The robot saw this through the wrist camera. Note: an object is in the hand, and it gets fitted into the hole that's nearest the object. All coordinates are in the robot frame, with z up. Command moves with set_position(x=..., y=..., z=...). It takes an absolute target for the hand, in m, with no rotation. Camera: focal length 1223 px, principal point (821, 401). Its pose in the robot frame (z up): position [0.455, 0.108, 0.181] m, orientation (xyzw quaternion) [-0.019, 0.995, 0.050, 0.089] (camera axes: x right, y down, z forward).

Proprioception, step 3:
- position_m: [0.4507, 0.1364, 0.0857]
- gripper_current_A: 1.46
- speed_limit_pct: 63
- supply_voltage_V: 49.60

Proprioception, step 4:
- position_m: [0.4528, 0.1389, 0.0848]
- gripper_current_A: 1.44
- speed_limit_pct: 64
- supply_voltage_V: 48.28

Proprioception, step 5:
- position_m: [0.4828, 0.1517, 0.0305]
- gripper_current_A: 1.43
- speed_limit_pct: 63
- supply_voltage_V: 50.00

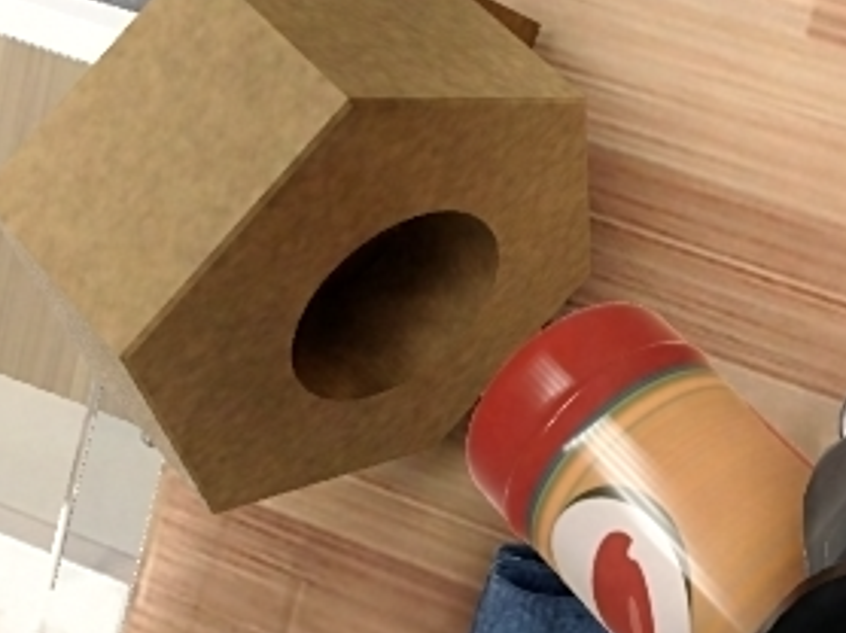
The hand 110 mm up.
set_position(x=0.4828, y=0.1517, z=0.1405)
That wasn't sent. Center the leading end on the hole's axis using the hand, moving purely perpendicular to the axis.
set_position(x=0.4882, y=0.1611, z=0.0247)
